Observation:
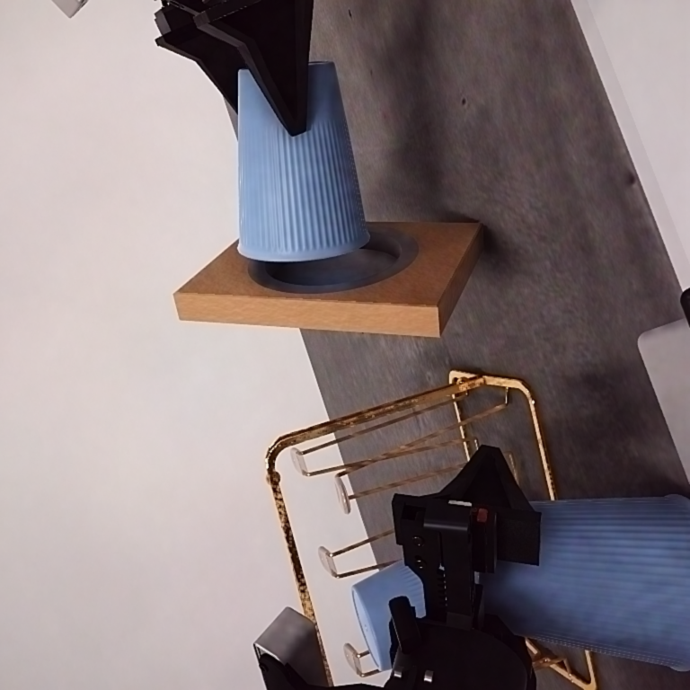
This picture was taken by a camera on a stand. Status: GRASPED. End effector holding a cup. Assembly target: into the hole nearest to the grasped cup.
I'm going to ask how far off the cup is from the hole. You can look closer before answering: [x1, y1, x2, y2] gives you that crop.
[180, 70, 470, 360]
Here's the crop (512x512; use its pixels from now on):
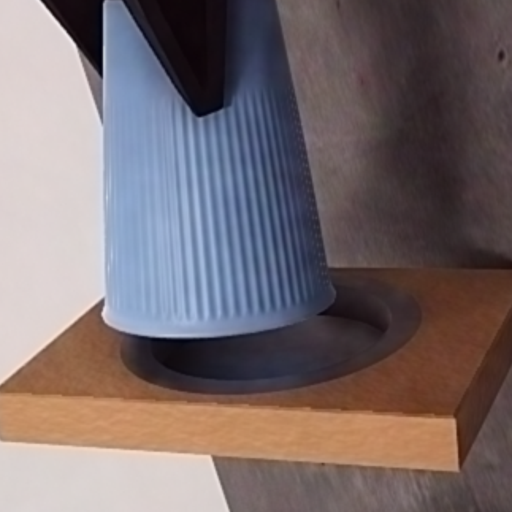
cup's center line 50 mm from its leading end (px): (206, 165)

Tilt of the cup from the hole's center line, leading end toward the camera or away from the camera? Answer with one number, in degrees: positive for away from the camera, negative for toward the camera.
-6
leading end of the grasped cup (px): (219, 305)
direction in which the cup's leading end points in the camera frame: [0.07, 0.92, 0.38]
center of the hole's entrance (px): (270, 327)

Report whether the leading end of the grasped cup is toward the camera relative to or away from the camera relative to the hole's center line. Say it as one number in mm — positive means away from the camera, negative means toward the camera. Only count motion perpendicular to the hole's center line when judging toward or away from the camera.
8

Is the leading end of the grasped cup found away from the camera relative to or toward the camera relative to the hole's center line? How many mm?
away, 8 mm
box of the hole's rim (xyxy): [150, 282, 391, 380]

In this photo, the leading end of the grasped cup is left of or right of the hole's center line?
left

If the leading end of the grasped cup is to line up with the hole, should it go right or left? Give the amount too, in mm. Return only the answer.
right, 17 mm
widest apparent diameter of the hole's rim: 243 px
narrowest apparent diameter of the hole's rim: 92 px
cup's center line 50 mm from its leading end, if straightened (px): (198, 169)

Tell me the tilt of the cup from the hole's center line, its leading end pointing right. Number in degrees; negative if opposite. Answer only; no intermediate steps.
-3
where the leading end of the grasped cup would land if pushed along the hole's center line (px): (222, 326)
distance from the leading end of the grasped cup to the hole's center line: 19 mm
